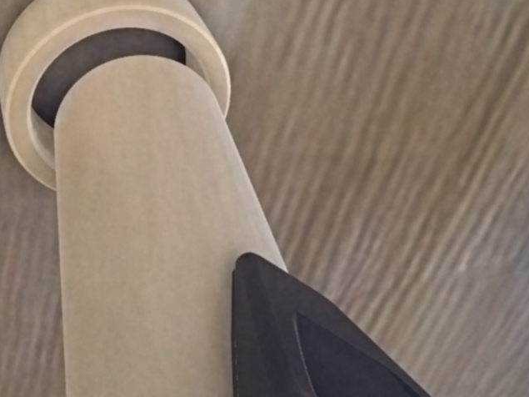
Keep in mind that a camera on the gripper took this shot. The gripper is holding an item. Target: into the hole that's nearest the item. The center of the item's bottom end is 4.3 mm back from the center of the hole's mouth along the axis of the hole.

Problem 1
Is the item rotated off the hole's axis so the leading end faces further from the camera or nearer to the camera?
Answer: Further

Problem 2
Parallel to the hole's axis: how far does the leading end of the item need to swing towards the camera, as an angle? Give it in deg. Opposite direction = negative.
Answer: 6

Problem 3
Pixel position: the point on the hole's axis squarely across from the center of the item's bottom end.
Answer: (127, 124)

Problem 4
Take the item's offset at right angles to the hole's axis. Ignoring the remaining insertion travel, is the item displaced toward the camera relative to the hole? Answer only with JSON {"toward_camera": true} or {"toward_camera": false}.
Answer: {"toward_camera": false}

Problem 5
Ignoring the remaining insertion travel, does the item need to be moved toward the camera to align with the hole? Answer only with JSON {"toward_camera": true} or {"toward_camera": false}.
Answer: {"toward_camera": true}

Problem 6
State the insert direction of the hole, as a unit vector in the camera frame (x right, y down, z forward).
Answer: [-0.25, -0.50, 0.83]

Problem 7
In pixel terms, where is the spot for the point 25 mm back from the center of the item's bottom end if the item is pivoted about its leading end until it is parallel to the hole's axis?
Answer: (175, 222)

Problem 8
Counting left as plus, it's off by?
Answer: -1 mm

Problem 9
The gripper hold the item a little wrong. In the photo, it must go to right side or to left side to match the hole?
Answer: Left side

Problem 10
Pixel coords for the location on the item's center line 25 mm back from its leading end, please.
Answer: (157, 215)

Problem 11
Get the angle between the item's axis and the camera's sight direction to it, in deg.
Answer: 31

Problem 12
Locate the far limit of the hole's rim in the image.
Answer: (148, 177)

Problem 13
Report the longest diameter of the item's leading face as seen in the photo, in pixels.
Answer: 168

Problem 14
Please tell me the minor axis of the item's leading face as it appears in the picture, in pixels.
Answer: 143

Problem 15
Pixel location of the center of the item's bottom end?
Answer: (138, 131)

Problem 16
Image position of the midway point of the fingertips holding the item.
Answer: (211, 374)

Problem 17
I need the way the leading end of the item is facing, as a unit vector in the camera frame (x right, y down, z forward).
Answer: [-0.14, -0.45, 0.88]

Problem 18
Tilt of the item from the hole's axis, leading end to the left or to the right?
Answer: Right

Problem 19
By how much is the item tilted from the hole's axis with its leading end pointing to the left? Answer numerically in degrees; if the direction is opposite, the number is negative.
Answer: -5

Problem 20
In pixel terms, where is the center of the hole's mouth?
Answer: (122, 111)
